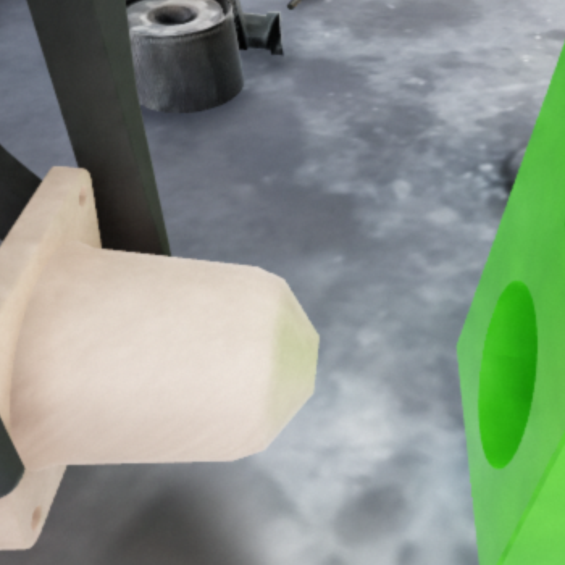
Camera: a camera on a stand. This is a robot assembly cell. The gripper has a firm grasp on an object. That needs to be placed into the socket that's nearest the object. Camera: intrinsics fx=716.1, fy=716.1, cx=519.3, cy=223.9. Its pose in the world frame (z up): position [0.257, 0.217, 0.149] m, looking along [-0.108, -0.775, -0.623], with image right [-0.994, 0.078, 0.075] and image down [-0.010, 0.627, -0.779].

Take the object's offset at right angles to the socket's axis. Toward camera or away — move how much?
2 mm toward the camera.
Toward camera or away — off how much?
2 mm away from the camera.
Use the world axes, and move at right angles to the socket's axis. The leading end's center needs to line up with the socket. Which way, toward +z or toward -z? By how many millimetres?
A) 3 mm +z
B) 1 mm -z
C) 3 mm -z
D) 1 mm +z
A
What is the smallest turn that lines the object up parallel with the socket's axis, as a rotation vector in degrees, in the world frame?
[0, -5, -1]
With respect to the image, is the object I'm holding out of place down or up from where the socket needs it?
down
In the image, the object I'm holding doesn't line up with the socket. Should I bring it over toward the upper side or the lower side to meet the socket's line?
upper
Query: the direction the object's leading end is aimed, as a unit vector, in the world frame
[-0.99, -0.06, -0.16]
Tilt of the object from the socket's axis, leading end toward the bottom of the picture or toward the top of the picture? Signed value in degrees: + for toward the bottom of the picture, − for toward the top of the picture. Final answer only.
-3
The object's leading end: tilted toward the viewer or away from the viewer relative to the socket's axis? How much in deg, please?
Toward, 3°
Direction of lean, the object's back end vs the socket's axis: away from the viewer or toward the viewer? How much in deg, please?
Away, 3°
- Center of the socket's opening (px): (504, 371)
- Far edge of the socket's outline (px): (480, 369)
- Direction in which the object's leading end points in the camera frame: [0.96, 0.10, 0.25]
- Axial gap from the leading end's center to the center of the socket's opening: 32 mm
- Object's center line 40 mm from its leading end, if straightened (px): (40, 335)
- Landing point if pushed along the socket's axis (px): (500, 384)
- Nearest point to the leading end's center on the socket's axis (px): (319, 351)
